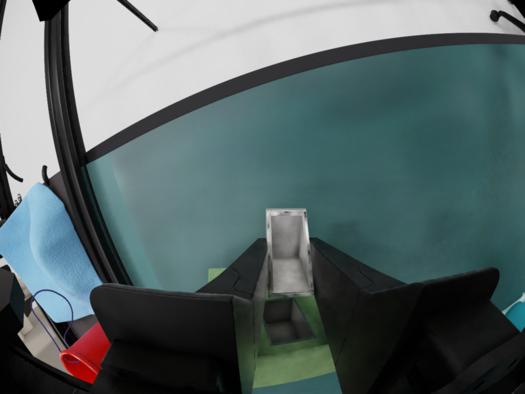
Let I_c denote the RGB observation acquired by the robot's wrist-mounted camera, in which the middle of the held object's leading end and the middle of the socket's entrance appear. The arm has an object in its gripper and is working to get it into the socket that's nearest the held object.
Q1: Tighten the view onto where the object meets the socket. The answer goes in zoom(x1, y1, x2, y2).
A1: zoom(170, 160, 370, 360)
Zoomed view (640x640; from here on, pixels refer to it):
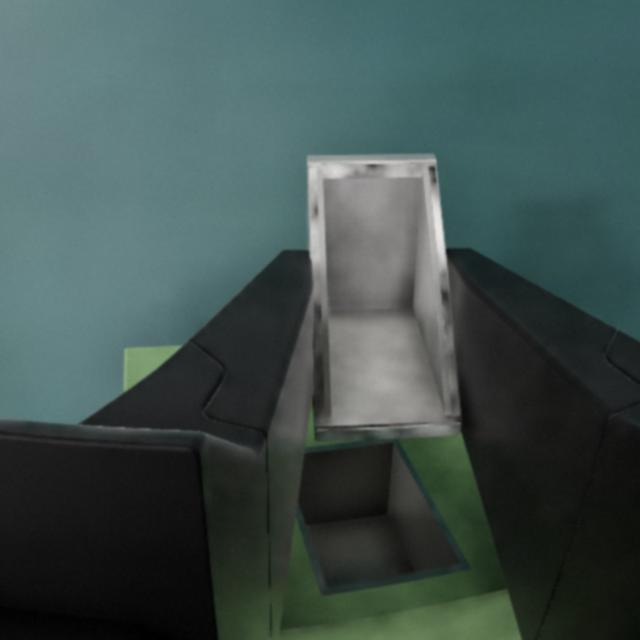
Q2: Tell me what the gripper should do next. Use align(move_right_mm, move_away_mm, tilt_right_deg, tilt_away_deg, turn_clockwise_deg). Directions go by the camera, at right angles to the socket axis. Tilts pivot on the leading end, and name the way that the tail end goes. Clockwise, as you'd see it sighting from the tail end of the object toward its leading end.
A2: align(-0.4, -2.2, 0, 6, -10)
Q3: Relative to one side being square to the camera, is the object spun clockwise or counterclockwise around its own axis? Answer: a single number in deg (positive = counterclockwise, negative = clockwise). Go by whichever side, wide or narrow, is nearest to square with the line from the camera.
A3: 8
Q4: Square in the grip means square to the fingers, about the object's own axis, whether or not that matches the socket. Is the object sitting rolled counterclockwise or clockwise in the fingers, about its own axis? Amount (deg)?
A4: 1 degree counterclockwise
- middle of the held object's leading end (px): (375, 371)
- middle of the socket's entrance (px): (364, 506)
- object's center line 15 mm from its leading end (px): (380, 280)
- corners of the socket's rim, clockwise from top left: (283, 455), (393, 442), (460, 562), (326, 586)
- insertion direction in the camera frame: [-0.01, 0.98, 0.19]
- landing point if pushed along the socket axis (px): (367, 497)
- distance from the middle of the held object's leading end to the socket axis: 2.2 mm
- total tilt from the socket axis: 6 degrees
